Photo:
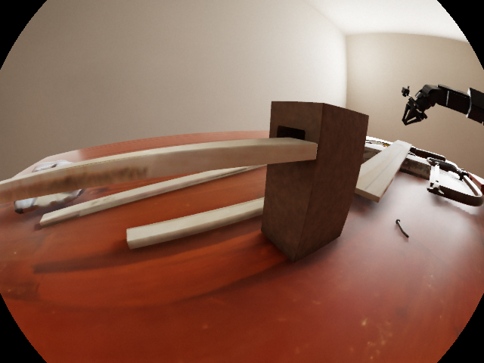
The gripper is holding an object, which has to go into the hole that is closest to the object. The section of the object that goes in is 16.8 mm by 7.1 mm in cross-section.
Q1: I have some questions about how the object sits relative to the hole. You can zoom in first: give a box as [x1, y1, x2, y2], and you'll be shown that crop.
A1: [150, 20, 370, 240]
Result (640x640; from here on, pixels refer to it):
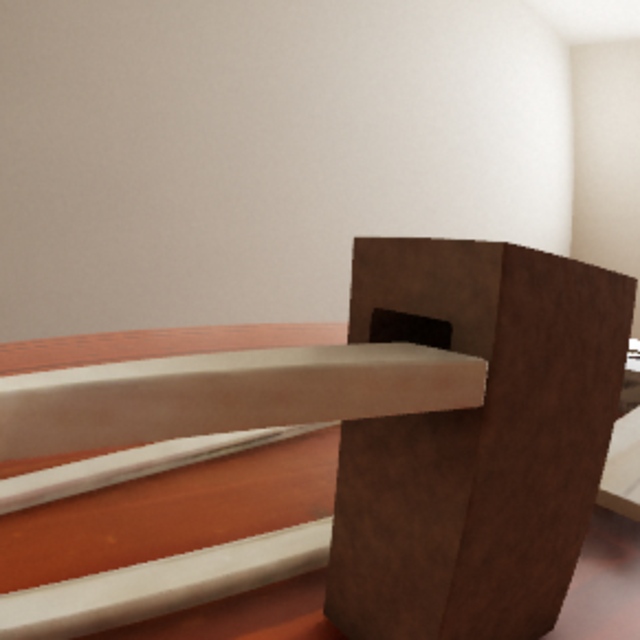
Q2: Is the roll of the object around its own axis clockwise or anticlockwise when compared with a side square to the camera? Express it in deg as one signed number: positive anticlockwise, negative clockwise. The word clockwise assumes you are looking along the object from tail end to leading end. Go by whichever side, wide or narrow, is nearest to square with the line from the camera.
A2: -11.9
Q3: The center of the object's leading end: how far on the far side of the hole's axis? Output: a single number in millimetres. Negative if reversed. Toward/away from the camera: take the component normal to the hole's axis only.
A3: -8
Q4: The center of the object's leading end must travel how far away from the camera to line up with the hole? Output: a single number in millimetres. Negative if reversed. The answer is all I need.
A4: 8
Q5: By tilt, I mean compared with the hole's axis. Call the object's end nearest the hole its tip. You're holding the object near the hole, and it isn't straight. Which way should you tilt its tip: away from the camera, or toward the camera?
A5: away
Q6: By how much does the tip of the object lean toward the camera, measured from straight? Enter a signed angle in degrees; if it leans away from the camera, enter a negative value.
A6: 3.4°
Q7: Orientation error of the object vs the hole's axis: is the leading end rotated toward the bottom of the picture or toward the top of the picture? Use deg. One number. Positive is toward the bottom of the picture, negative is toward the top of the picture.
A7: 0.7
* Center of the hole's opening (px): (406, 341)
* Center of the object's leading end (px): (445, 372)
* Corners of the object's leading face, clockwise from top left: (410, 341), (490, 359), (485, 408), (407, 383)
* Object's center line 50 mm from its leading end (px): (62, 400)
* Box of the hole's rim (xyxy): [368, 307, 452, 374]
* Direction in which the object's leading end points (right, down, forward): [0.91, -0.13, 0.40]
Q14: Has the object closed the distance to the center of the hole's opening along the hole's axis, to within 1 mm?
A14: Yes
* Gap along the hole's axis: 0 mm
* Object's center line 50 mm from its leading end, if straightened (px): (65, 406)
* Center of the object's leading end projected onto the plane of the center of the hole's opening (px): (447, 372)
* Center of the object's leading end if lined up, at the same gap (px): (405, 341)
